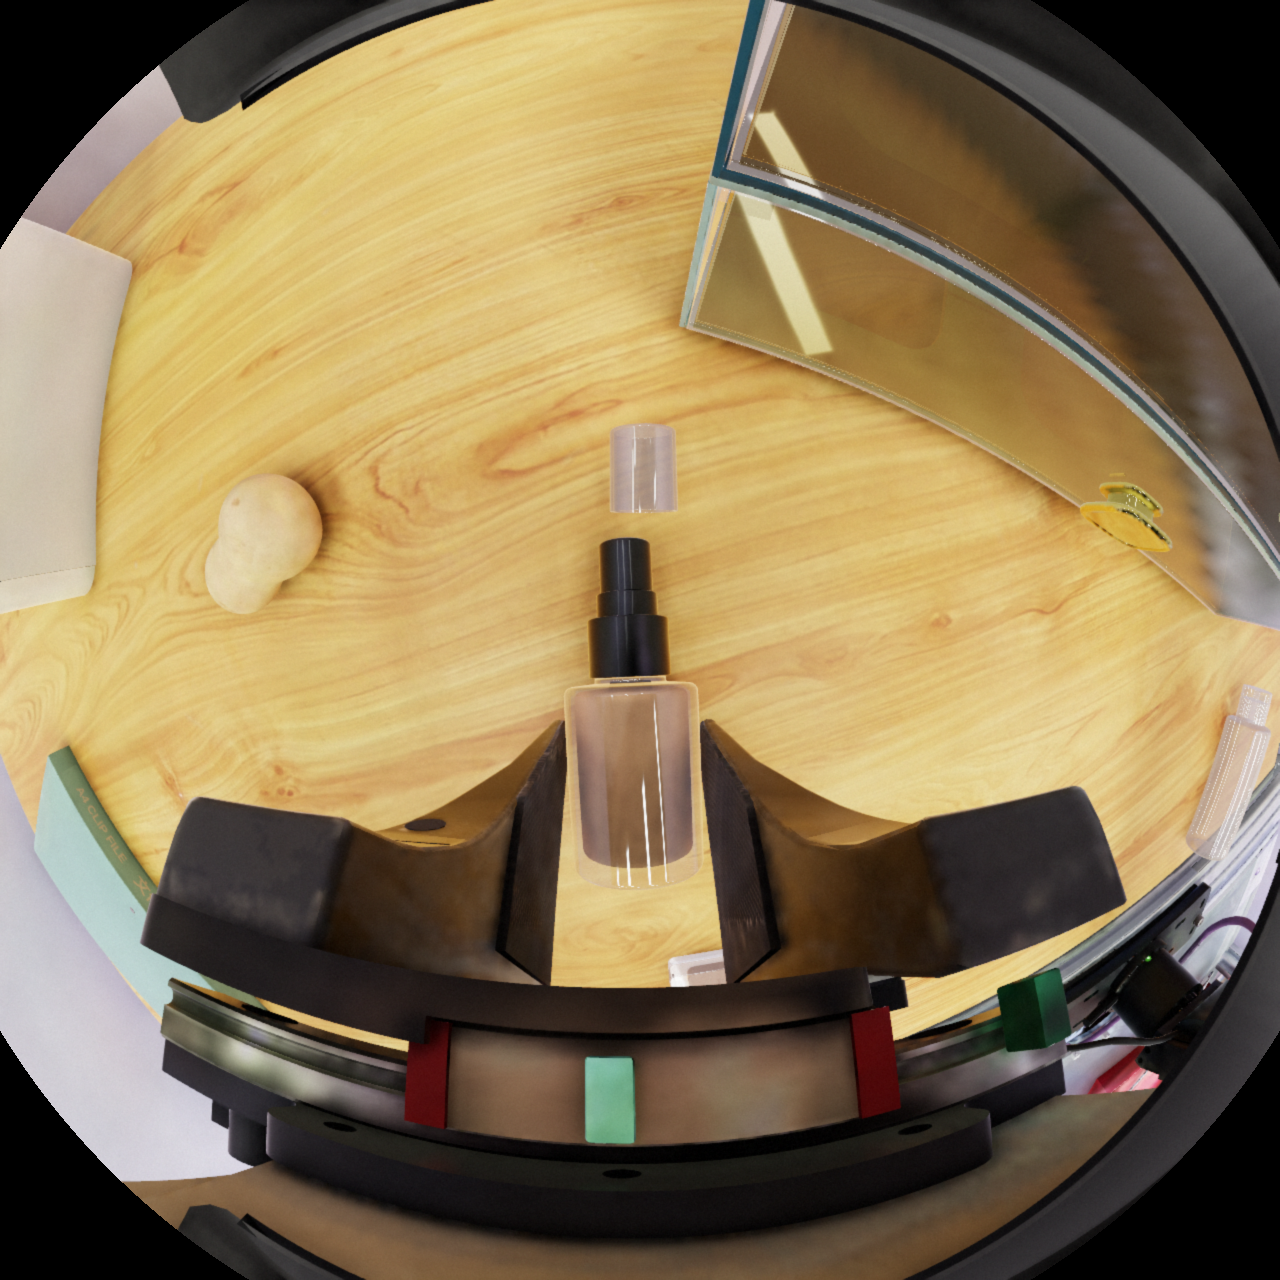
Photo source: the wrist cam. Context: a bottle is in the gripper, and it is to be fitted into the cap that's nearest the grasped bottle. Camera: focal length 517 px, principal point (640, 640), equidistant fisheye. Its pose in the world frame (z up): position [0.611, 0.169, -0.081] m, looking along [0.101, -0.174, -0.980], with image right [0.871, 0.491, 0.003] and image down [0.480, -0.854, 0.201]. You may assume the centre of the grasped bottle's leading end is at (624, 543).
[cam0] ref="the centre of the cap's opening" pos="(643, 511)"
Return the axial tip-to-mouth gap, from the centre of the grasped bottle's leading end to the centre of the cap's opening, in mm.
9.1 mm

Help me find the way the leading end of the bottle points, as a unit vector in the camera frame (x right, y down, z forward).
[-0.04, -1.00, 0.07]

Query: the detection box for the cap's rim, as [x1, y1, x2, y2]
[613, 509, 674, 512]

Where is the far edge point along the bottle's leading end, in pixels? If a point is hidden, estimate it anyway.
(625, 549)

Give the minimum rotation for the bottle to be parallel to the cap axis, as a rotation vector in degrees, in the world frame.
[14, 8, -2]

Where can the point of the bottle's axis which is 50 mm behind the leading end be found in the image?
(632, 722)

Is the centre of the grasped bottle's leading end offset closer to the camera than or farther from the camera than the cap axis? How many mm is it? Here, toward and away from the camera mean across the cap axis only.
Unclear from this view: somewhere between 21.0 mm closer and 3.0 mm farther. A closer look or another angle would help.

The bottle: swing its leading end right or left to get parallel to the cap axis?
right

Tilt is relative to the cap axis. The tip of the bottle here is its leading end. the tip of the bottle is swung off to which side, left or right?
left

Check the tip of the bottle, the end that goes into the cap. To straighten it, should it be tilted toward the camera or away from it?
Toward the camera

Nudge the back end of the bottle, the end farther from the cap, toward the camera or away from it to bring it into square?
Away from it

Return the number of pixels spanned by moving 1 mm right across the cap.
3.5

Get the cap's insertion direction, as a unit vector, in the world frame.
[-0.50, 0.86, 0.00]

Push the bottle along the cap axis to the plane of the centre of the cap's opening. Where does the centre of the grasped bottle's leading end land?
(624, 511)

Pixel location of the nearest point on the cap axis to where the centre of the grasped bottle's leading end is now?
(644, 543)
